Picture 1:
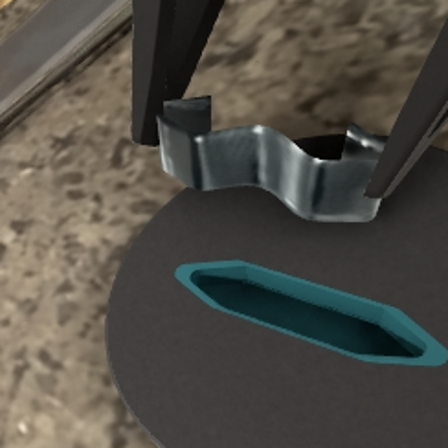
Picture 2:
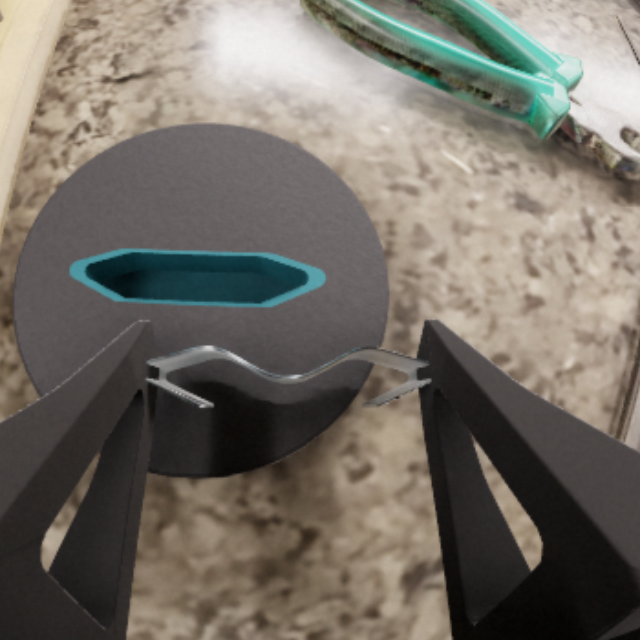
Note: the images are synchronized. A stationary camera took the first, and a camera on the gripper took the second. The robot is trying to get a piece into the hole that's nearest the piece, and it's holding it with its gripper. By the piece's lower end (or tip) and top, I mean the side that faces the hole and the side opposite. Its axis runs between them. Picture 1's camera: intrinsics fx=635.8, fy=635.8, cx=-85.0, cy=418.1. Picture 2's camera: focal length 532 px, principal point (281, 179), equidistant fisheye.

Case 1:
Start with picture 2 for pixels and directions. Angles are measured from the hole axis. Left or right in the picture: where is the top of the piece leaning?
Left
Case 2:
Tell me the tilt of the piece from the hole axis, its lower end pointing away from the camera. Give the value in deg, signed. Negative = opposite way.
8
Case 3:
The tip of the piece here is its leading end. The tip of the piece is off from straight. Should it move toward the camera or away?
toward
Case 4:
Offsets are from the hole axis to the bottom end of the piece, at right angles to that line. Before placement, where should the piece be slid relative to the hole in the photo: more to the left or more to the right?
It should be slid more to the left.
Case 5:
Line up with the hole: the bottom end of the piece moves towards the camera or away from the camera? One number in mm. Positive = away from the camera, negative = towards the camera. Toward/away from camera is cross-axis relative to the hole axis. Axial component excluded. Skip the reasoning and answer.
33.1
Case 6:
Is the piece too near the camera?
Yes
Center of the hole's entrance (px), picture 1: (298, 307)
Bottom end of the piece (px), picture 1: (259, 185)
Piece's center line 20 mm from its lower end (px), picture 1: (264, 136)
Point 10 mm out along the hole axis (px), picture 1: (298, 293)
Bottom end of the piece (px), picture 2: (287, 382)
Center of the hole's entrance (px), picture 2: (193, 277)
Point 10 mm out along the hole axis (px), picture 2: (188, 262)
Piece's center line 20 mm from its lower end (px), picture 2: (288, 379)
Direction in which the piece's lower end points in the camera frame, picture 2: [0.00, 0.41, 0.91]
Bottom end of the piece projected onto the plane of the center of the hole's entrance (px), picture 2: (286, 385)
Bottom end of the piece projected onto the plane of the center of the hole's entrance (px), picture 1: (260, 193)
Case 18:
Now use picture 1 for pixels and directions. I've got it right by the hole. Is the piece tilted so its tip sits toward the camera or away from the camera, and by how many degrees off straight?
Tip toward the camera, 7°
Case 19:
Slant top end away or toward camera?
toward
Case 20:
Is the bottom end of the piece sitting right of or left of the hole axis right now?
Left
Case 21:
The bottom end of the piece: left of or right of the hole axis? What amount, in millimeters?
Left, 7.9 mm
